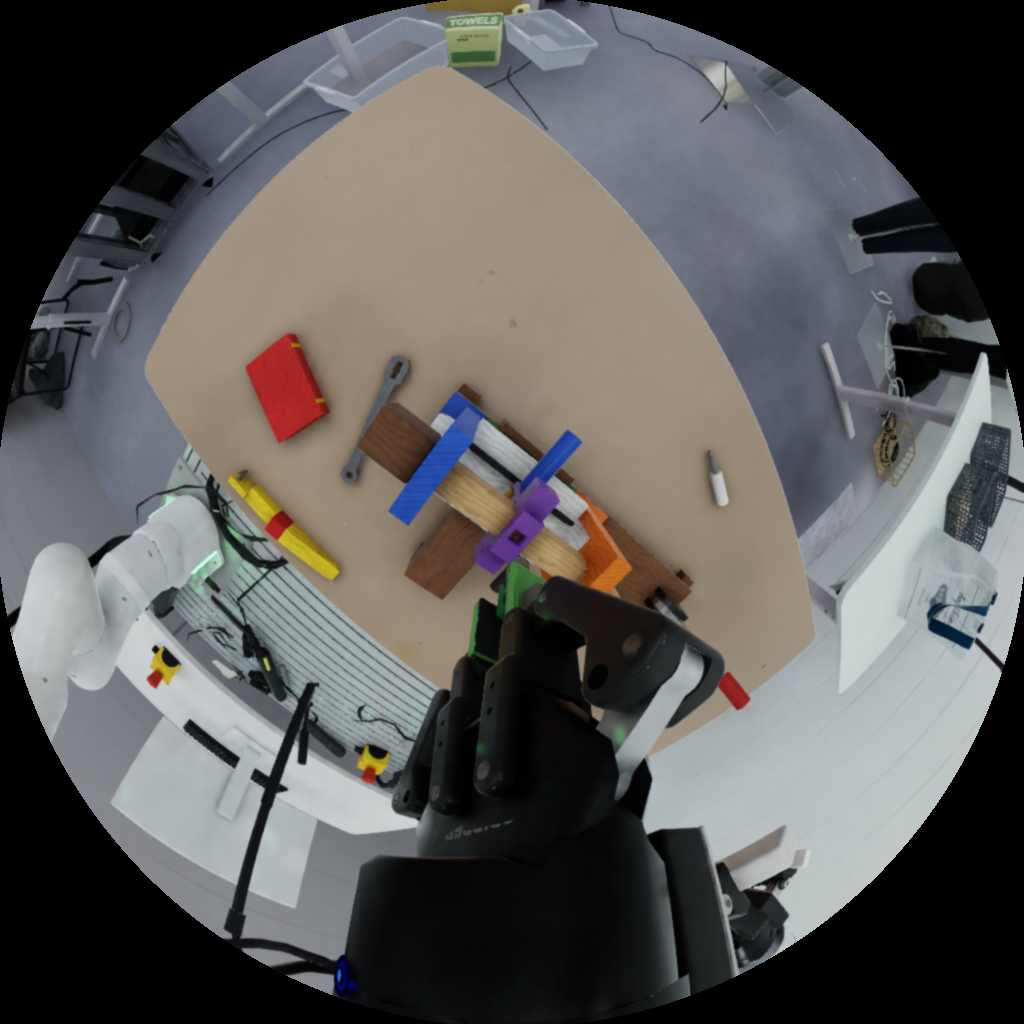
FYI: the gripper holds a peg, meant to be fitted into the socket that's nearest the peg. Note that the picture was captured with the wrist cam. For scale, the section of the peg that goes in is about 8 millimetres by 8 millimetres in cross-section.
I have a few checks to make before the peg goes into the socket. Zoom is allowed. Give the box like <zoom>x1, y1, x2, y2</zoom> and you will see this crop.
<zoom>480, 490, 580, 590</zoom>
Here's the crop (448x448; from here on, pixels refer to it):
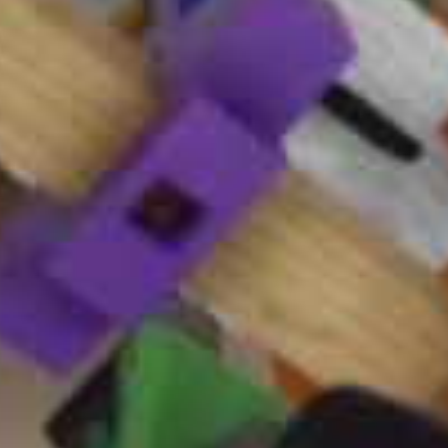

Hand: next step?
Swing the peg's rear end 5° right, pivoting on its leading end. Twist it 12° counterclockwise, as seen from its rear end. Then slide it straight in.
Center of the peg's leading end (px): (179,315)
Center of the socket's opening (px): (164,217)
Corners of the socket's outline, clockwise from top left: (160,176), (209,212), (168,257), (120,222)
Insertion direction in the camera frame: [-0.05, -0.36, 0.93]
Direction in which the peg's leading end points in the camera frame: [0.03, -0.38, 0.92]
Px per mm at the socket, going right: 6.8
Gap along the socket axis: 30.0 mm
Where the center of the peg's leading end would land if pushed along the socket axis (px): (165,215)
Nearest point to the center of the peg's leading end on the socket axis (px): (179,317)
